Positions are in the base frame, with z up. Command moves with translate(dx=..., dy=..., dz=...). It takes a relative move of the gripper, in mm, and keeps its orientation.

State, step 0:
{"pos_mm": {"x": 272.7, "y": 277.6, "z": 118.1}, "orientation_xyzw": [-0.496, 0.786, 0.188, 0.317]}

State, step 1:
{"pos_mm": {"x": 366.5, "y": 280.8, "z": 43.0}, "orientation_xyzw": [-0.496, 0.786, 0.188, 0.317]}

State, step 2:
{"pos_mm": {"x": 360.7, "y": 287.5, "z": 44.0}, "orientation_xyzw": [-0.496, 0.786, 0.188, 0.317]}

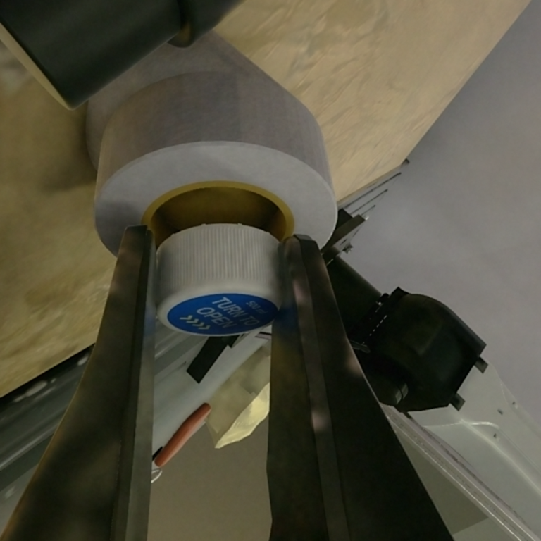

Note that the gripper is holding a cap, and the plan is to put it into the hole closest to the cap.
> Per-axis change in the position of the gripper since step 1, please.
{"x": -5.8, "y": 6.7, "z": 1.0}
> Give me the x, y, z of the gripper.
{"x": 360.7, "y": 287.5, "z": 44.0}
